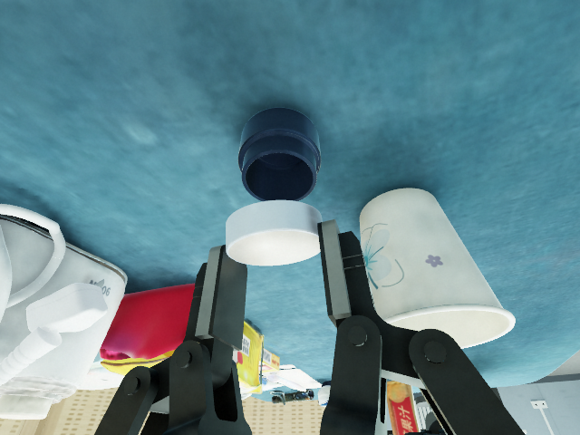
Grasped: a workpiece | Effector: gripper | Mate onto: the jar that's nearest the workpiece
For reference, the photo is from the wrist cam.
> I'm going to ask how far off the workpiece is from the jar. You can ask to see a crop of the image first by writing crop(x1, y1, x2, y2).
crop(150, 120, 320, 290)
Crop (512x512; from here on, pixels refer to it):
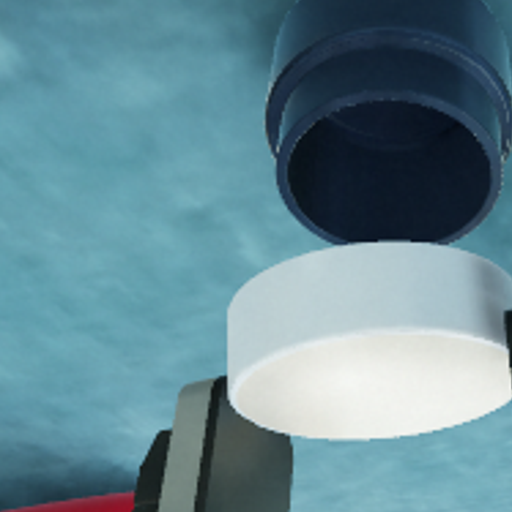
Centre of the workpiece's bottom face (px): (374, 313)

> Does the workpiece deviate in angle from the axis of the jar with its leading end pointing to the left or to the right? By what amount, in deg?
Left, 6°

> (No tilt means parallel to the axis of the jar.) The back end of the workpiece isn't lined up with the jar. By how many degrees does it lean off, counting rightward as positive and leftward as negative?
+6°
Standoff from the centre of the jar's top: 27 mm
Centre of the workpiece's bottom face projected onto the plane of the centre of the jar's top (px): (378, 181)
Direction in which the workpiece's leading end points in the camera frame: [-0.10, -0.89, 0.44]
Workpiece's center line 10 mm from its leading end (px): (380, 379)

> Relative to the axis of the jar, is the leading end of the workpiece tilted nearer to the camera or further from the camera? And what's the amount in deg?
Nearer, 12°

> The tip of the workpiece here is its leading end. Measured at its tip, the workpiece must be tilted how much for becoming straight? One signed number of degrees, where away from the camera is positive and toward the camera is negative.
+12°

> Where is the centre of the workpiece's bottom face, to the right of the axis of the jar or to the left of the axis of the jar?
Left
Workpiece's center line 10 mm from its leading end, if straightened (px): (372, 372)
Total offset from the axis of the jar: 2 mm
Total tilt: 14°
